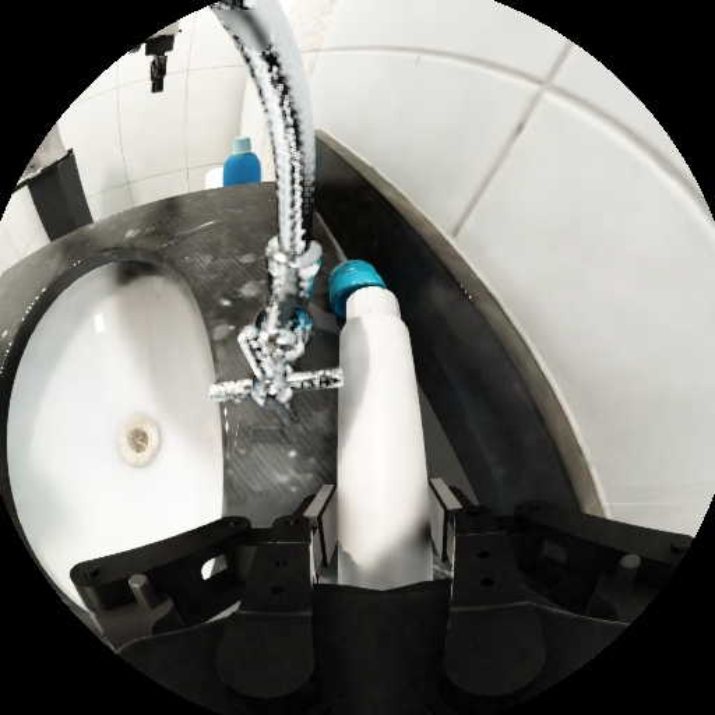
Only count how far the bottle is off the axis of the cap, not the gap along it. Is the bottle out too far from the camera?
No

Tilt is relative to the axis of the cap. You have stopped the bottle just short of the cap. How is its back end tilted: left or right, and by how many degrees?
Left, 11°

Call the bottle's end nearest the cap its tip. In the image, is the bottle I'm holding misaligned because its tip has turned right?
Yes

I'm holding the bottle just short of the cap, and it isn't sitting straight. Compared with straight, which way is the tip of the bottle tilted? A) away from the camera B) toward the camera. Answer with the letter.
A

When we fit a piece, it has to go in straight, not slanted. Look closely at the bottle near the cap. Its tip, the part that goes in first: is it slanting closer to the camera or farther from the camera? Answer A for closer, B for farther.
B

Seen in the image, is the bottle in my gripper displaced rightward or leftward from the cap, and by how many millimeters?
Rightward, 6.5 mm

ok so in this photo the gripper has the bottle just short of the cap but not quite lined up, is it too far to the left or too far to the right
too far to the right

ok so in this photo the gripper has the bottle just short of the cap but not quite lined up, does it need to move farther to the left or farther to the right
farther to the left
